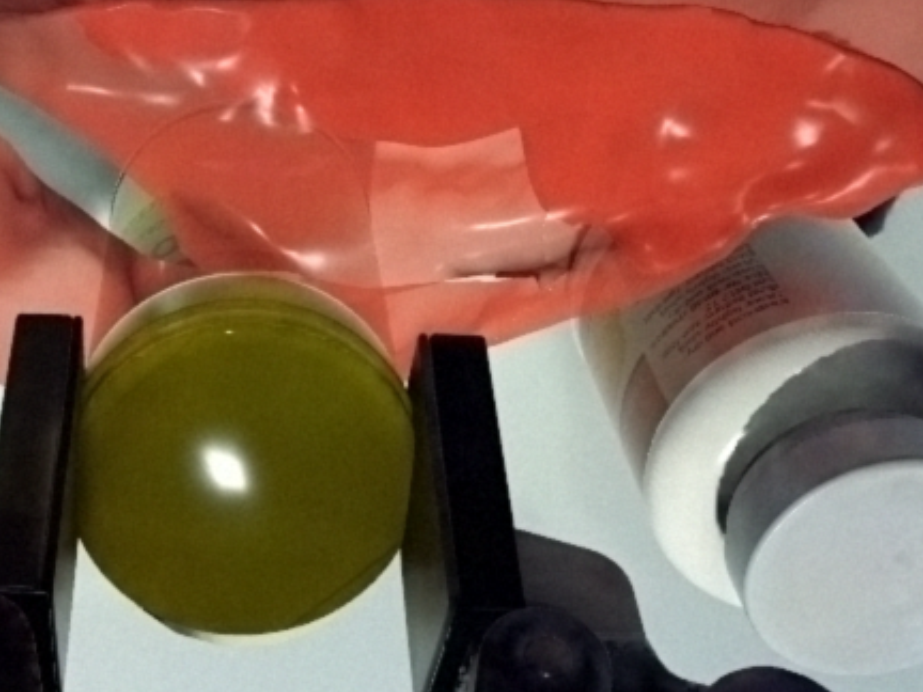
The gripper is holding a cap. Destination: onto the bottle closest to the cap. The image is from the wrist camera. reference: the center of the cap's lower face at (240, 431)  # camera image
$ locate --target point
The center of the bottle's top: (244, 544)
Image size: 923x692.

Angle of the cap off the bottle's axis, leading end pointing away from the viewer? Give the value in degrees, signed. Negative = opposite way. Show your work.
If it were straight, the cap would be seen about 33° from end-on
It's seen about 25° from end-on
Its rear end leans 33 - 25 = 8° toward the viewer, so its leading end points away from the viewer
Final answer: 8

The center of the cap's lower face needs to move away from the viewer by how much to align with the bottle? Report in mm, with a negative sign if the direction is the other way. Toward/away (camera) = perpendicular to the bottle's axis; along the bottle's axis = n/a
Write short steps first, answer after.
Leading end at (240, 431), bottle at (244, 544)
Gap along the axis ≈ 9.4 mm
Pushed straight on, it lands at (239, 390)
Its miss has a component of 154.0 px toward the viewer
Scale that way ≈ 6.42 px/mm
Offset = 154.0 / 6.42 = 24.0 mm
Final answer: 24.0

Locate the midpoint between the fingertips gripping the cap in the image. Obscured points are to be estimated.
(244, 378)

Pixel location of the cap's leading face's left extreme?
(73, 434)

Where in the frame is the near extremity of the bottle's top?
(242, 430)

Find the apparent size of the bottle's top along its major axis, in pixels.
270 px

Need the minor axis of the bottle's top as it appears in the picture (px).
215 px

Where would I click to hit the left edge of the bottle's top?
(109, 546)

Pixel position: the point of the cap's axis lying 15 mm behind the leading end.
(244, 488)

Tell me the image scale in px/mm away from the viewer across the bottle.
6.0

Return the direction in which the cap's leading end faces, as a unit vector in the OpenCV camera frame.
[-0.01, -0.42, 0.91]

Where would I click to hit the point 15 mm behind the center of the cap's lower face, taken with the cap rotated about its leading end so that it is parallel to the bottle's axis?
(240, 504)
